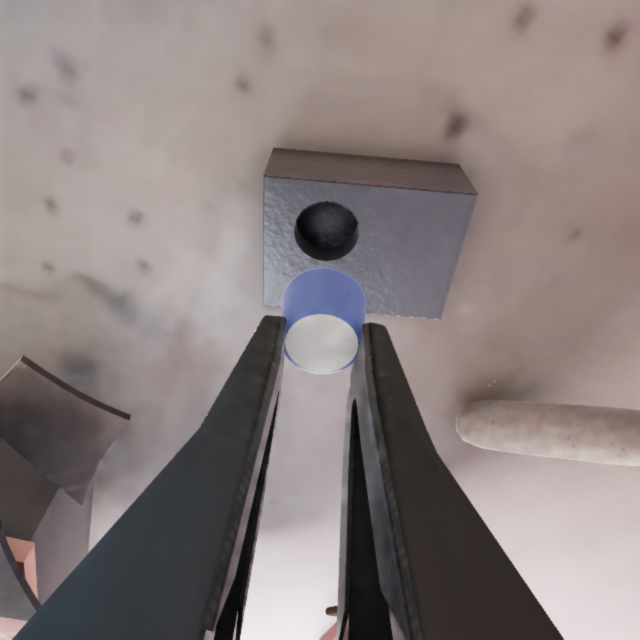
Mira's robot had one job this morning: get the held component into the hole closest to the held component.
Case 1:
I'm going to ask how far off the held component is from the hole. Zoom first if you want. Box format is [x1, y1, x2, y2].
[140, 120, 460, 440]
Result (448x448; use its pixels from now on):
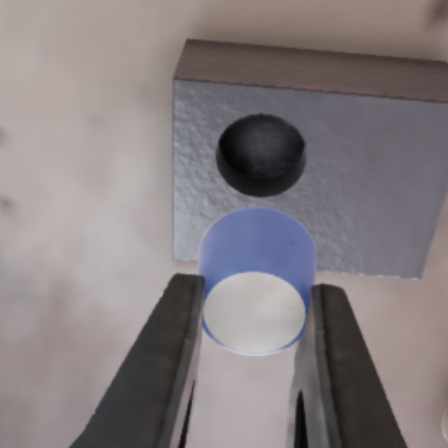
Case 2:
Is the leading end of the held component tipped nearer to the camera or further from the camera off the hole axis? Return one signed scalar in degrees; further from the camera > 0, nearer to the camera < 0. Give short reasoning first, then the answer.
Leading end at [257, 258]
10 mm back along its center line: [255, 292]
If it were straight, that would be at [256, 295]
The difference has a component of 2.4 px nearer to the camera
At about 5.09 px/mm, that's 2.4 / 5.09 = 0.5 mm
Its tail end leans asin(0.5 / 10) = 3° that way, so its leading end points further from the camera
So: 3
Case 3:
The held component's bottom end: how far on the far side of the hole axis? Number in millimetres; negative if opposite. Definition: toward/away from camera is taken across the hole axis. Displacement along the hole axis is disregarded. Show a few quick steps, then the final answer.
Leading end at [257, 258], hole at [261, 157]
Gap along the axis ≈ 47.6 mm
Pushed straight in, it lands at [261, 137]
Its miss has a component of 20.4 px nearer to the camera
Scale that way ≈ 4.04 px/mm
Offset = 20.4 / 4.04 = 5.0 mm
So: -5.0
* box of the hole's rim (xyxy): [215, 114, 306, 197]
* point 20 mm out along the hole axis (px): [259, 201]
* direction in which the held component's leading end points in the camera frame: [0.04, -0.56, 0.83]
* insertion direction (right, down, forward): [0.03, -0.60, 0.80]
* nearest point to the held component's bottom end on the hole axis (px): [256, 282]
